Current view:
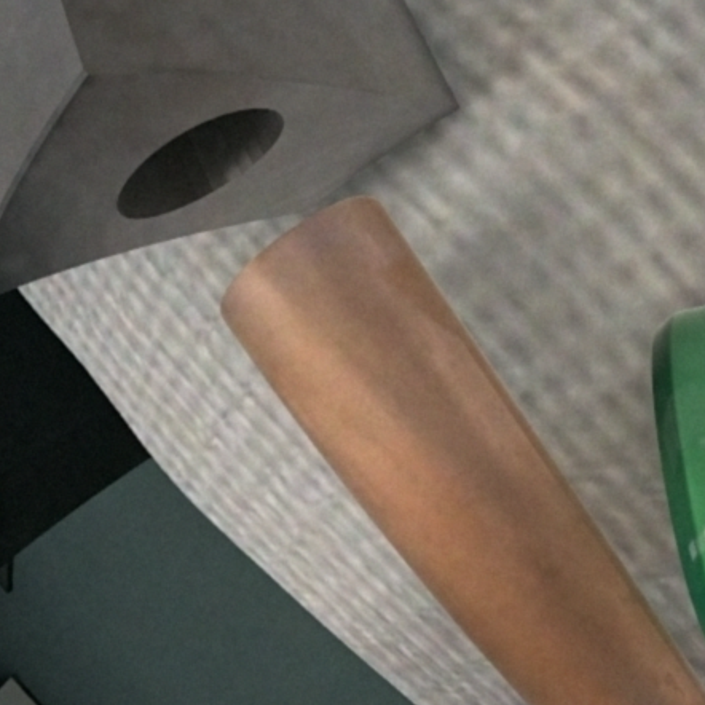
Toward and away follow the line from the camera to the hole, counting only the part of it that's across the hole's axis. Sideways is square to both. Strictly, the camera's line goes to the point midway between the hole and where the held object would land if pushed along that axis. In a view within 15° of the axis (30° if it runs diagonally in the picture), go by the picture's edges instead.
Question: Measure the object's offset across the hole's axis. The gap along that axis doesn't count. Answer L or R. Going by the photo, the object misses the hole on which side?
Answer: R
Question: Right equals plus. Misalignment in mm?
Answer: 7 mm
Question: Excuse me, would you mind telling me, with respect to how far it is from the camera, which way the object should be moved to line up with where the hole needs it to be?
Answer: Farther from the camera
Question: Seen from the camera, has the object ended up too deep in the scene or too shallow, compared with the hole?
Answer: Too shallow
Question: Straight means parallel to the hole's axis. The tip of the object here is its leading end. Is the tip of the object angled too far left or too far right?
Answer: Too far left
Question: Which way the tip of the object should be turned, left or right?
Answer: It should be turned to the right.
